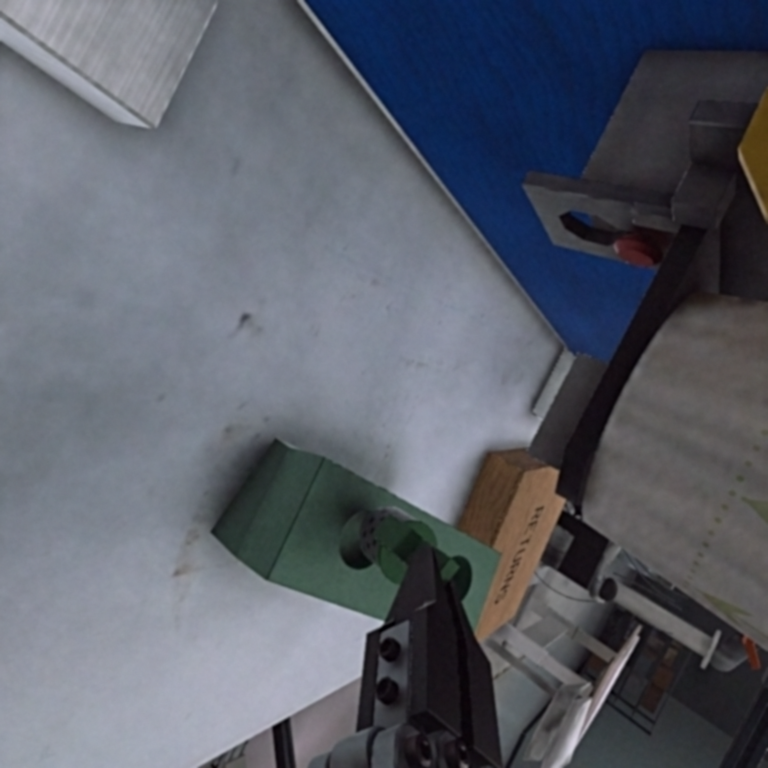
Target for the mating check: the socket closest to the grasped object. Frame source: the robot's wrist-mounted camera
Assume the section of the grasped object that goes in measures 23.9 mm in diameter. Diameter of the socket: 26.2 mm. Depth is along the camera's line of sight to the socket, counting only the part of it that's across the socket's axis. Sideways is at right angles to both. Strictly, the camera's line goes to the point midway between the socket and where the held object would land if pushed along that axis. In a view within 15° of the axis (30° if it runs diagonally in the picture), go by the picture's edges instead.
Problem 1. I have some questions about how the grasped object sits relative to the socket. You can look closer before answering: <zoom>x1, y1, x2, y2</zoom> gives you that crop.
<zoom>290, 420, 570, 700</zoom>
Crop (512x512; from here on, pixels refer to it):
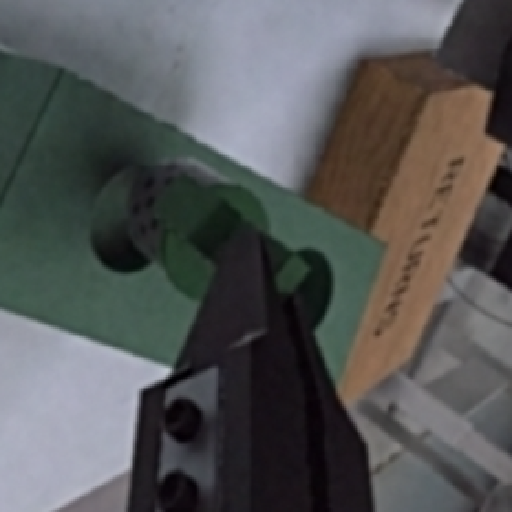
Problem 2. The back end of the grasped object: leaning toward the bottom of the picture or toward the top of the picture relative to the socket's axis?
Down
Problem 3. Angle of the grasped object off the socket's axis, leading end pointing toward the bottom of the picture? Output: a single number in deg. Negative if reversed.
-8
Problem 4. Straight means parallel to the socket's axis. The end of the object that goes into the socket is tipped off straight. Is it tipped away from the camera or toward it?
away
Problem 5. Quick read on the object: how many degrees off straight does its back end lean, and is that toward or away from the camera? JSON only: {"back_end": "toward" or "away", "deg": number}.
{"back_end": "toward", "deg": 11}
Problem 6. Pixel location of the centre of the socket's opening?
(135, 219)
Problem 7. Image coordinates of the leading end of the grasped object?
(165, 201)
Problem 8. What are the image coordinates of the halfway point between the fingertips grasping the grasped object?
(253, 230)
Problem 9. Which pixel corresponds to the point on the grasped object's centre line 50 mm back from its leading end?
(273, 285)
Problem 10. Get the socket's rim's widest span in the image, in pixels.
112 px
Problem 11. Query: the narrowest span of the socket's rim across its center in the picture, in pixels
84 px
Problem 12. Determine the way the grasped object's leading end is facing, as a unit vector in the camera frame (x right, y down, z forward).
[-0.41, -0.06, 0.91]
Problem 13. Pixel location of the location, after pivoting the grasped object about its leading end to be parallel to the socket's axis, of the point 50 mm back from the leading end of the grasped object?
(320, 265)
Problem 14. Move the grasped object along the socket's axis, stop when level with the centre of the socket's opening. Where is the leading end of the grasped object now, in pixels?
(141, 191)
